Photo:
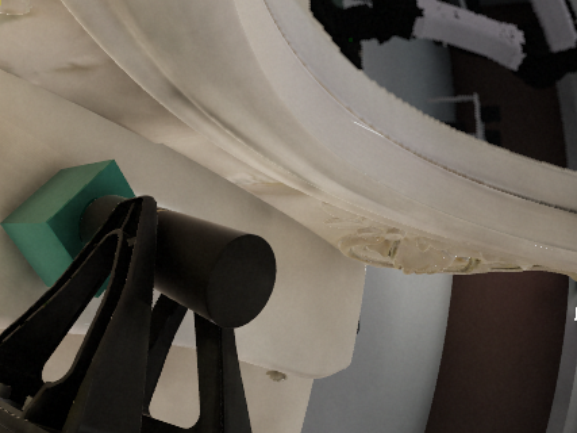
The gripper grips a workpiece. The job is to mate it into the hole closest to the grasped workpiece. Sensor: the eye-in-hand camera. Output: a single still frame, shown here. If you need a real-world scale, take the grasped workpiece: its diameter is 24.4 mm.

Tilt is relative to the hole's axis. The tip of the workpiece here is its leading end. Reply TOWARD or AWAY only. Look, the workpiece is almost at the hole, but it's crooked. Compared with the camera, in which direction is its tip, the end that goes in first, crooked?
AWAY
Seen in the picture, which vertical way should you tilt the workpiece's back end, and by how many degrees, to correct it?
Up, 11°
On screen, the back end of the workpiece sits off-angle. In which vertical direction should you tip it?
Up
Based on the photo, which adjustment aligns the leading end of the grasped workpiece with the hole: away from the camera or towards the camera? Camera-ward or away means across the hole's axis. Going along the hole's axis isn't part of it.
Away
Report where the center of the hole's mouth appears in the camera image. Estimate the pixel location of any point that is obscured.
(104, 227)
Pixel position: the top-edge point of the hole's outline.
(105, 195)
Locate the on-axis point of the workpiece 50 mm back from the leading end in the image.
(187, 258)
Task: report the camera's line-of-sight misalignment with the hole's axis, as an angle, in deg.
38°
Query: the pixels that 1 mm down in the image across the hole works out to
2.5
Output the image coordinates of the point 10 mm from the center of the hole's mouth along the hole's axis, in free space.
(121, 227)
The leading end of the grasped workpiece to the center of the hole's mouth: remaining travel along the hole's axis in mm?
5 mm
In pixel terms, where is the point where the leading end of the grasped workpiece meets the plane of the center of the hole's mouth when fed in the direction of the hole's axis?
(101, 226)
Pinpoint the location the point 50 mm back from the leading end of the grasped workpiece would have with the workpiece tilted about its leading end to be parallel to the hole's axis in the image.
(212, 227)
